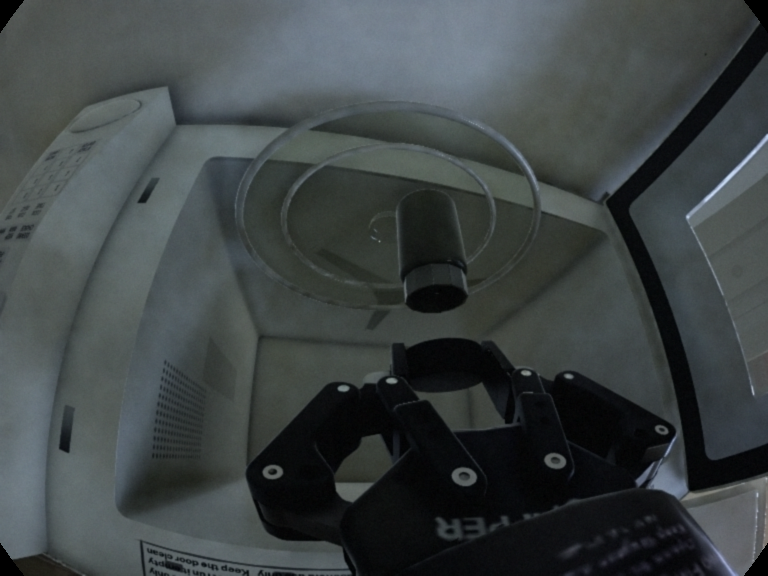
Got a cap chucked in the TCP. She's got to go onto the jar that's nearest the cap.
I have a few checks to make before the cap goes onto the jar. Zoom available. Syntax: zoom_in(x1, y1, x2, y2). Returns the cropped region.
zoom_in(360, 240, 540, 420)
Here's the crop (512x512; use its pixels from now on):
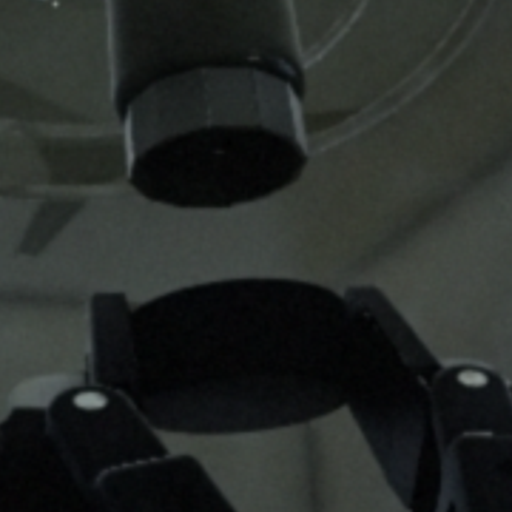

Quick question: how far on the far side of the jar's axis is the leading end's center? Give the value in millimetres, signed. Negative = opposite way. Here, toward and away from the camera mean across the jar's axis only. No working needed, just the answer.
-2.7

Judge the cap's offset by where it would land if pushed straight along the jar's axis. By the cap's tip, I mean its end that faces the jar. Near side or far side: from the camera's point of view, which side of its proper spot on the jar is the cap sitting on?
Near side

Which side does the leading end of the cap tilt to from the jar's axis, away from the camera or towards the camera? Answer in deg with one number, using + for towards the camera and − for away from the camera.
-3

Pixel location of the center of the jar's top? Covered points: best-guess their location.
[218, 170]

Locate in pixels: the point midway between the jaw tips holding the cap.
[231, 343]

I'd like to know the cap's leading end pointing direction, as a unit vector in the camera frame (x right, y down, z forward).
[0.00, -0.84, 0.54]

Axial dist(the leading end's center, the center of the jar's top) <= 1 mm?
no

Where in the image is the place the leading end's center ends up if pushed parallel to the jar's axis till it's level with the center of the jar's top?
[219, 164]
